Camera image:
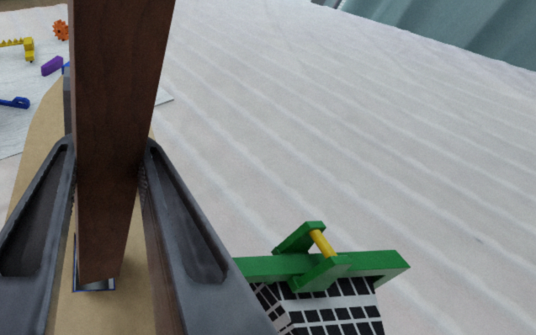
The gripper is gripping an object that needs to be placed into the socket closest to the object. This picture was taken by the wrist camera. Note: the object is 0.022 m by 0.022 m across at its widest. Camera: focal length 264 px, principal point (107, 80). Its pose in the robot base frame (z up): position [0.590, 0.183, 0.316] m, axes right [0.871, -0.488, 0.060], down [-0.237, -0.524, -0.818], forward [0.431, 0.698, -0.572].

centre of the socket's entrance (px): (93, 259)
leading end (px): (96, 259)
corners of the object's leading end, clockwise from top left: (75, 243), (110, 236), (119, 277), (80, 286)
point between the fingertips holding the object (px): (106, 145)
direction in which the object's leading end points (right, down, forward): [-0.05, 0.82, 0.58]
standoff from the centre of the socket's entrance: 8.4 mm
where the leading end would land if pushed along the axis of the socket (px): (95, 265)

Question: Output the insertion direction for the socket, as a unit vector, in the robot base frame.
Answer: [0.00, 0.00, -1.00]

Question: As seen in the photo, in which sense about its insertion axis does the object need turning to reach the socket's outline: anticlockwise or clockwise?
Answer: clockwise

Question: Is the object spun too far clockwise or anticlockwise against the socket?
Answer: anticlockwise

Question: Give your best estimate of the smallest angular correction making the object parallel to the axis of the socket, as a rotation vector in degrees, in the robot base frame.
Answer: [0, 1, 0]

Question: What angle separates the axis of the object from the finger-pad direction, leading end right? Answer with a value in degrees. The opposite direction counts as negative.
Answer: 0

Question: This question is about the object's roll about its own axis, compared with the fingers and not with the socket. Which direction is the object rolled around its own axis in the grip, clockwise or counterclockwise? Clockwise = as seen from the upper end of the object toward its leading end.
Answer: counterclockwise

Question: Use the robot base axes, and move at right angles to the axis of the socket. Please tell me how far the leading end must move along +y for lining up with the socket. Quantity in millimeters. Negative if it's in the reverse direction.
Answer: 3.7

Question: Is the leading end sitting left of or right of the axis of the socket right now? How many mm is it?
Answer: right, 1.6 mm

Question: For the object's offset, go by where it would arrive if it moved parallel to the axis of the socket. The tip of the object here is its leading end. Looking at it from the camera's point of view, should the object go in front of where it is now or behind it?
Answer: behind

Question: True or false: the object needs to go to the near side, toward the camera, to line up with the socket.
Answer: False
